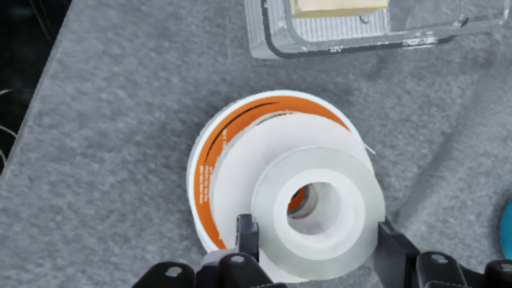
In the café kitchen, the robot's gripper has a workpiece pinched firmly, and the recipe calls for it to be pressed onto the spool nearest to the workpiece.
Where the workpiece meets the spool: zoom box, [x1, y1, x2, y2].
[220, 18, 490, 288]
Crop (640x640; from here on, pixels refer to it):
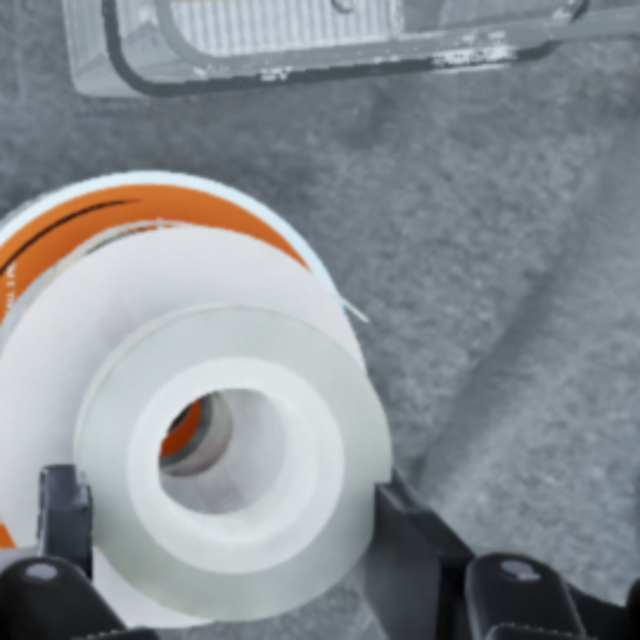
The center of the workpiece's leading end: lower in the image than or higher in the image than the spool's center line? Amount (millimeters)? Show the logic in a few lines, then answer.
Leading end at (215, 446), spool at (187, 429)
Gap along the axis ≈ 14.0 mm
Pushed straight on, it lands at (189, 430)
Its miss has a component of 0.8 px toward the bottom of the picture
Scale that way ≈ 4.87 px/mm
Offset = 0.8 / 4.87 = 0.2 mm
So: Lower, 0.2 mm
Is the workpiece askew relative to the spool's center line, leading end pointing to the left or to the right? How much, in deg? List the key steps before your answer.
Leading end at (215, 446)
10 mm back along its center line: (224, 456)
If it were straight, that would be at (235, 459)
The difference has a component of 10.5 px to the left
At about 5.3 px/mm, that's 10.5 / 5.3 = 2.0 mm
Its tail end leans asin(2.0 / 10) = 12° that way, so its leading end points to the right
So: Right, 12 degrees
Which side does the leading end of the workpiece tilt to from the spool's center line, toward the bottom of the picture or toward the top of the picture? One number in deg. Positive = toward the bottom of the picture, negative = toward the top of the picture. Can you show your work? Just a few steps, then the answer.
Leading end at (215, 446)
10 mm back along its center line: (224, 456)
If it were straight, that would be at (235, 459)
The difference has a component of 3.3 px toward the top of the picture
At about 5.55 px/mm, that's 3.3 / 5.55 = 0.6 mm
Its tail end leans asin(0.6 / 10) = 3° that way, so its leading end points toward the bottom of the picture
So: 3
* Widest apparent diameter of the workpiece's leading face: 288 px
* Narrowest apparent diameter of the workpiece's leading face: 279 px
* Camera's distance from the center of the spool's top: 19.0 cm
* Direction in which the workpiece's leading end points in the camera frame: [-0.03, -0.02, 1.00]
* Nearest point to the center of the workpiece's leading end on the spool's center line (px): (212, 445)
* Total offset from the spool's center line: 0.5 mm
